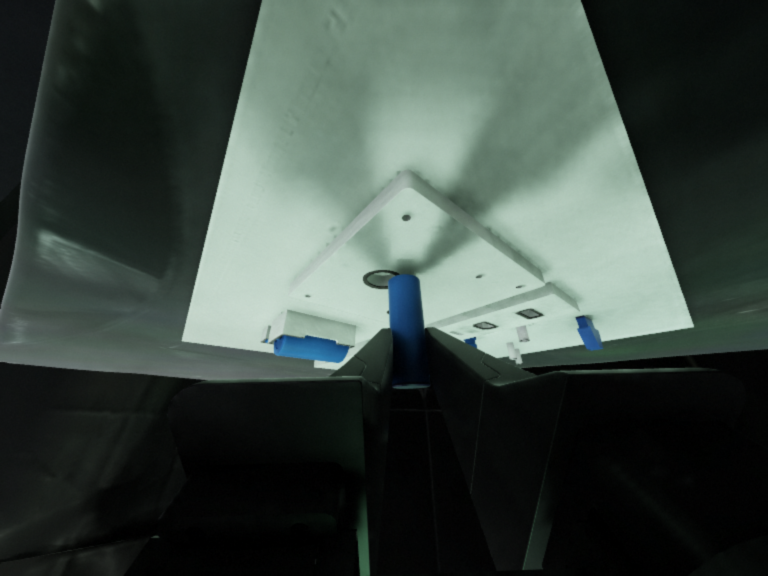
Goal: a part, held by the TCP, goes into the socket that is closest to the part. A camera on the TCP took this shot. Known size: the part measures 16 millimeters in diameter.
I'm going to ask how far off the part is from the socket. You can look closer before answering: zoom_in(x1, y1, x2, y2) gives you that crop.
zoom_in(250, 190, 480, 420)
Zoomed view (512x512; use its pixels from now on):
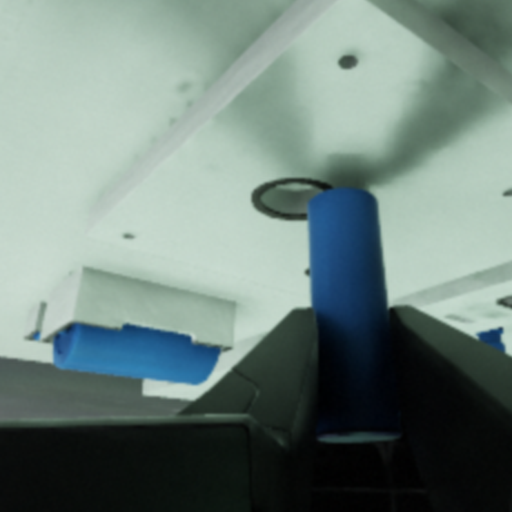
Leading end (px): (342, 203)
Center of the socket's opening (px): (295, 201)
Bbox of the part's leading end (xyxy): [307, 186, 377, 219]
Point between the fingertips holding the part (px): (343, 332)
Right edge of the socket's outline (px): (330, 200)
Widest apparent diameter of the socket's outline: 69 px
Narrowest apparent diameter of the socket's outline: 33 px
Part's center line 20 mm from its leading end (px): (348, 288)
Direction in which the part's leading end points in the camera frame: [-0.02, -0.89, 0.45]
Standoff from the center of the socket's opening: 0.0061 m
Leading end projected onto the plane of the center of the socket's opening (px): (341, 180)

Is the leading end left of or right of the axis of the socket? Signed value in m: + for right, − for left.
0.0111

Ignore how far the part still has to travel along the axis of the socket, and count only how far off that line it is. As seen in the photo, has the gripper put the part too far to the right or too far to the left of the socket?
It has put it too far to the right.

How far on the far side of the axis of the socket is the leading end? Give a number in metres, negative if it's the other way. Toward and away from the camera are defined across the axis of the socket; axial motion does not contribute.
-0.0096

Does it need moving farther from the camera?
Yes.
